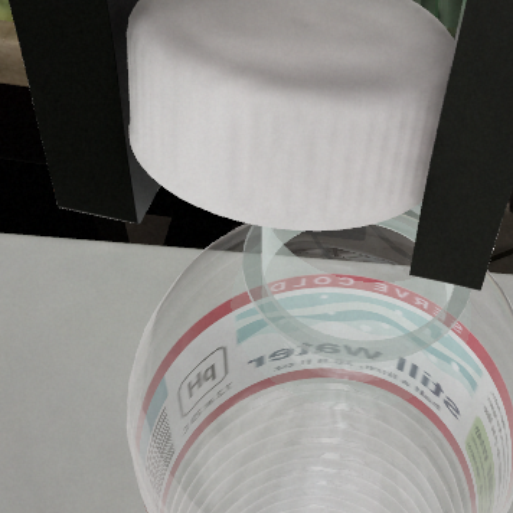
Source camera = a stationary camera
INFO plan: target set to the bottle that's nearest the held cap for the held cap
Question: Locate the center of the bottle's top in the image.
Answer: [362, 257]
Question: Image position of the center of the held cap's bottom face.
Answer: [294, 136]
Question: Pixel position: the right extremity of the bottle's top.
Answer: [474, 269]
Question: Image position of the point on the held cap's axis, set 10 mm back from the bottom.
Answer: [303, 33]
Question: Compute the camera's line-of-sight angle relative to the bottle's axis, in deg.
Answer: 38°
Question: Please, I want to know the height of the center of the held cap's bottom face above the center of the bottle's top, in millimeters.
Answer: 25.7 mm
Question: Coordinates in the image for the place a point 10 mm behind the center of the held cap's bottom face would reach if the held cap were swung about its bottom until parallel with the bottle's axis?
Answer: [298, 46]
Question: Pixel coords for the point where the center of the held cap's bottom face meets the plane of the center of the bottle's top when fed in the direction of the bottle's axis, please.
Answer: [287, 298]
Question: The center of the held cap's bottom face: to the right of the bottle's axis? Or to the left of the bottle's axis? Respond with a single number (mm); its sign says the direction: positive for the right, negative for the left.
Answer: -8.2
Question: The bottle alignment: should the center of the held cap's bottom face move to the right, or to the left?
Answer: right
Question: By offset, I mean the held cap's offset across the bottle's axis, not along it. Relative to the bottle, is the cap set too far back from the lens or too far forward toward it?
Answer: Too far forward toward the lens, 7.0 mm.
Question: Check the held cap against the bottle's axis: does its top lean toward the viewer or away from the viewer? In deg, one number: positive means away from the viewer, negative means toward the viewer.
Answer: 12
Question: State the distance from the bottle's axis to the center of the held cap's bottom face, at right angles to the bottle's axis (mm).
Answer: 10.8 mm
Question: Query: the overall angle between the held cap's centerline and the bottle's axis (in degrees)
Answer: 12°
